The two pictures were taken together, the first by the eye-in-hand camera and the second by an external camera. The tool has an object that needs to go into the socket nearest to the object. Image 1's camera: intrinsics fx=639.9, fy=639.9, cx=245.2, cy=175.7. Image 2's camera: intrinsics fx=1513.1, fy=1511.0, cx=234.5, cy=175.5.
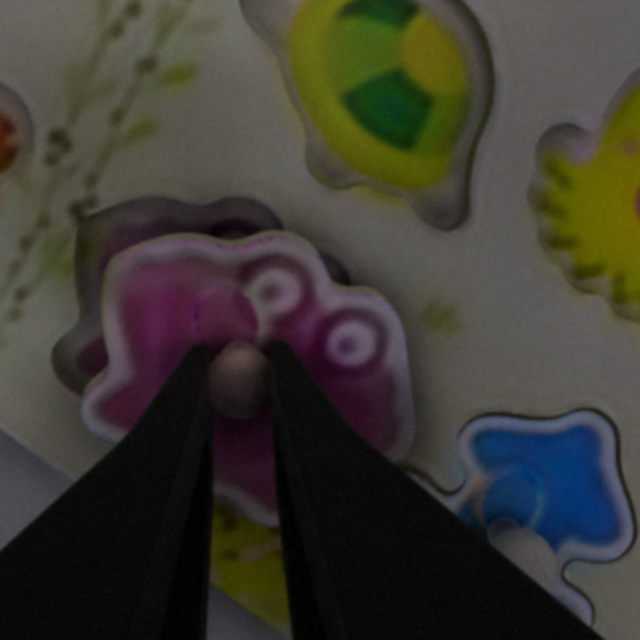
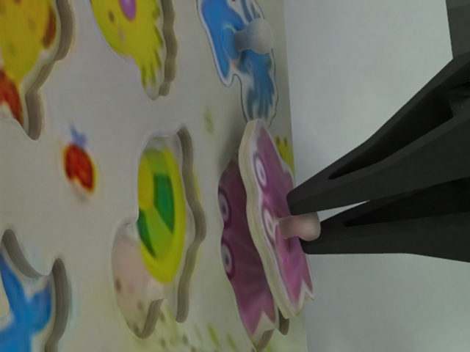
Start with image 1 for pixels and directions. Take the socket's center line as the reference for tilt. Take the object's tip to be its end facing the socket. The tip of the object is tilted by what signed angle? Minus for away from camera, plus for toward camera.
+5°
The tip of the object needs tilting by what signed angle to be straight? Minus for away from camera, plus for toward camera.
-5°
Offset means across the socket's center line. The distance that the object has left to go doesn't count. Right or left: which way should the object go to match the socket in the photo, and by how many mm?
Left, 7.1 mm
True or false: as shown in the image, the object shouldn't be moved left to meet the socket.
False
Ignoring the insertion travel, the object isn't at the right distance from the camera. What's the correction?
Bring it closer to the camera.
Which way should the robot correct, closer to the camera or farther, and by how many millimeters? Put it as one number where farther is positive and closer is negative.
-4.3 mm
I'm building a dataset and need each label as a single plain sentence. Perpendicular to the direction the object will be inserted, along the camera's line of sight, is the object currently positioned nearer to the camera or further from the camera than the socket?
It is positioned further from the camera.
